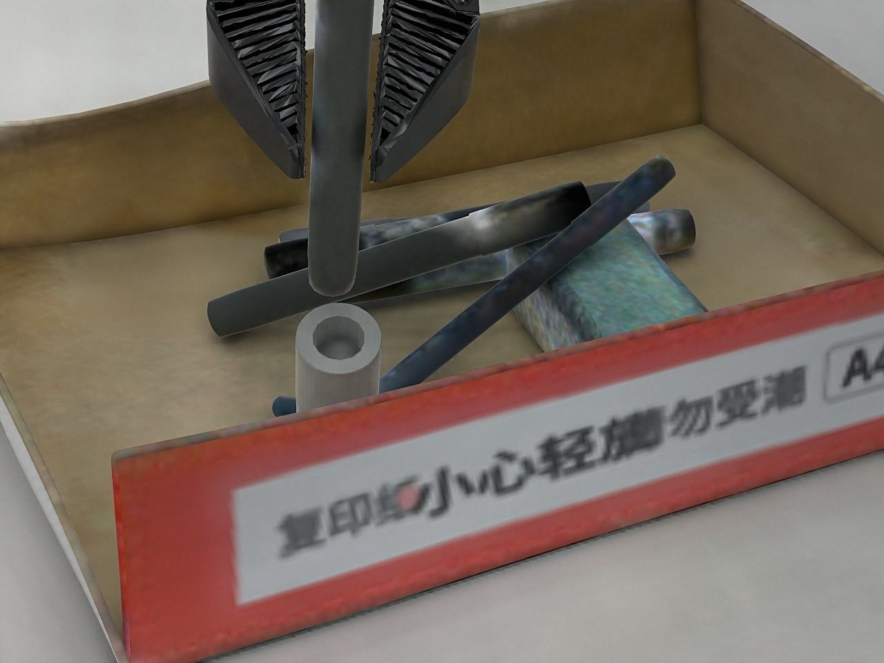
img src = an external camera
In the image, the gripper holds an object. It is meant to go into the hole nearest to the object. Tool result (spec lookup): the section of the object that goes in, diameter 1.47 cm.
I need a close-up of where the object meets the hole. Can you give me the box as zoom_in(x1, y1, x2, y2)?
zoom_in(180, 170, 440, 430)
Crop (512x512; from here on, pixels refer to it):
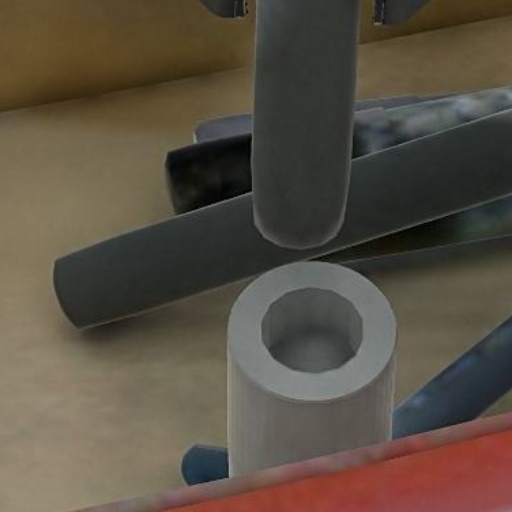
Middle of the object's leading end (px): [298, 222]
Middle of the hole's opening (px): [312, 330]
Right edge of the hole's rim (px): [364, 331]
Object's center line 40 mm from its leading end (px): [307, 34]
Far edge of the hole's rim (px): [313, 286]
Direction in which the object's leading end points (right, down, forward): [-0.08, 0.64, 0.76]
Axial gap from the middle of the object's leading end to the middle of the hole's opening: 19.6 mm
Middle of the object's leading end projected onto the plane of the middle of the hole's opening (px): [296, 295]
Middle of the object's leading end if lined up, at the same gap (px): [314, 257]

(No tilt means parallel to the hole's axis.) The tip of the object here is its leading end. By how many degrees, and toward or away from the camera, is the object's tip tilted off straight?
6 degrees, toward the camera.

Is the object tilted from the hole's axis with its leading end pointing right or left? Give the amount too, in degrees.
Left, 1°

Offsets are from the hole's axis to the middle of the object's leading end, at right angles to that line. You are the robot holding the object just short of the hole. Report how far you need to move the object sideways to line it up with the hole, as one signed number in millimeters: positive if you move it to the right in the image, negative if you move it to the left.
+2.6 mm

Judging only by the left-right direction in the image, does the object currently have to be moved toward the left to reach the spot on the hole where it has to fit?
No

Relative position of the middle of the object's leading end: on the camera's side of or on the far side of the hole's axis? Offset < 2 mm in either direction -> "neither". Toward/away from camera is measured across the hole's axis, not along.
Far side
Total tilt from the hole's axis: 7°
